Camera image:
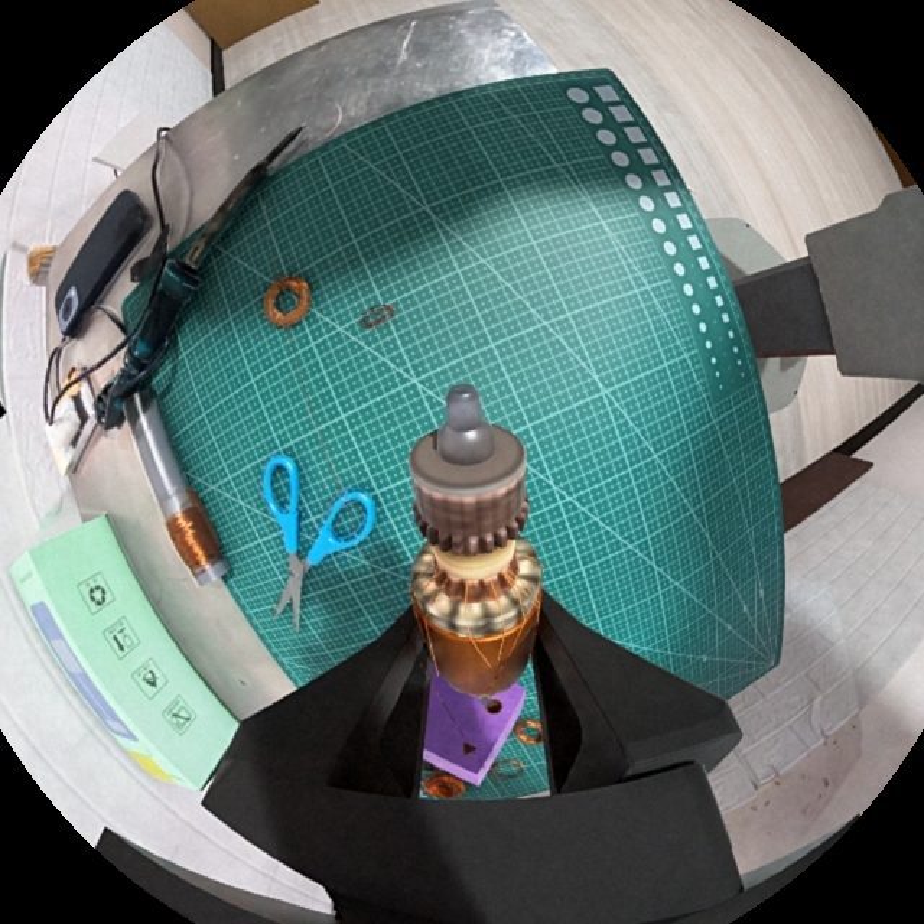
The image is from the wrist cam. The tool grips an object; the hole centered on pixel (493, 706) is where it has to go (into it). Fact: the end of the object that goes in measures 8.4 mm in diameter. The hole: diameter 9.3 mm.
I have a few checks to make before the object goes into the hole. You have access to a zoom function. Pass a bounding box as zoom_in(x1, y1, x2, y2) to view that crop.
zoom_in(410, 650, 560, 800)
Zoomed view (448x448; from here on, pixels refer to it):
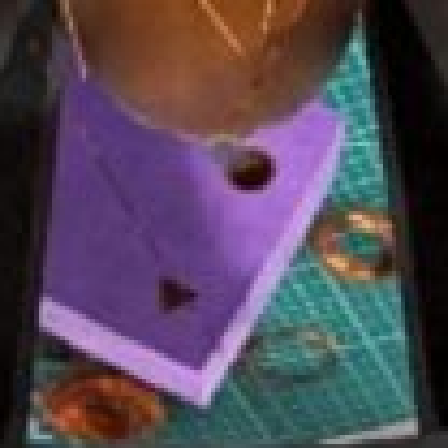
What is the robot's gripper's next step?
Tilt the object's back end 8° away from the camera, pivoting on its leading end. Move the object 4.4 mm right and 11.1 mm away from the camera. Then push it straight in.
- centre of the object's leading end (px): (223, 148)
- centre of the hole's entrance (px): (249, 169)
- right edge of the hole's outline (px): (274, 169)
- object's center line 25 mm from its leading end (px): (220, 100)
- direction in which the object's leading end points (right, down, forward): [0.07, 0.80, 0.59]
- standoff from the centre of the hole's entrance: 34.7 mm
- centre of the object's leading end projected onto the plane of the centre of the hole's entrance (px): (224, 221)
